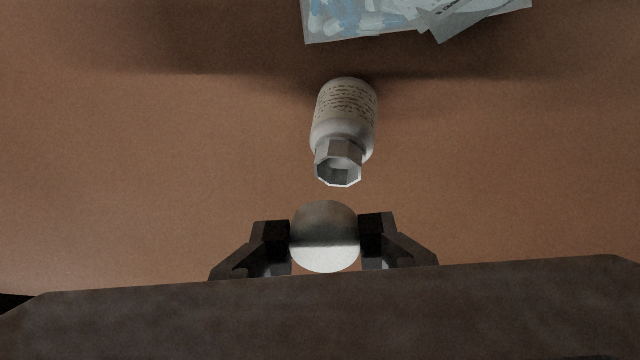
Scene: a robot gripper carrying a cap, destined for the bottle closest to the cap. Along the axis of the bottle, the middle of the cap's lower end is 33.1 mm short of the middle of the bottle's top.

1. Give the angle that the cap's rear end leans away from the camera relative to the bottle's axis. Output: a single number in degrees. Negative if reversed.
-16

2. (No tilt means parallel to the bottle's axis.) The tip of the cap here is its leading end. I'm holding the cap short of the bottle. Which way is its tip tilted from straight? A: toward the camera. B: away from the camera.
B

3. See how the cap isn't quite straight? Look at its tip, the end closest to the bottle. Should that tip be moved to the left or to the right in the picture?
Right

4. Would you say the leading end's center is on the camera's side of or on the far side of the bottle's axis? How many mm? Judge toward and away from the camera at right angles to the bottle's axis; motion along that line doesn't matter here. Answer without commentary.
Camera's side, 3 mm

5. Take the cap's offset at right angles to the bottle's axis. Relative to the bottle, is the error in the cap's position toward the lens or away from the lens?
Toward the lens

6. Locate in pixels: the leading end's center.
(325, 225)

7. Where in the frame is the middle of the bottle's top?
(337, 172)

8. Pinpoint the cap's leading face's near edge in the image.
(328, 199)

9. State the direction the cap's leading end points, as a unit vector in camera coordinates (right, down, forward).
[0.03, -0.59, 0.81]

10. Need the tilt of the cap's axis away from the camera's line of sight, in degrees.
42°

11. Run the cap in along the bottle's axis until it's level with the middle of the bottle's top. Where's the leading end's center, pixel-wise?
(333, 167)

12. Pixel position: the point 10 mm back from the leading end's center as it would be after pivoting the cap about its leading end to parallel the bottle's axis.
(322, 245)

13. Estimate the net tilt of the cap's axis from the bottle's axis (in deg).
17°
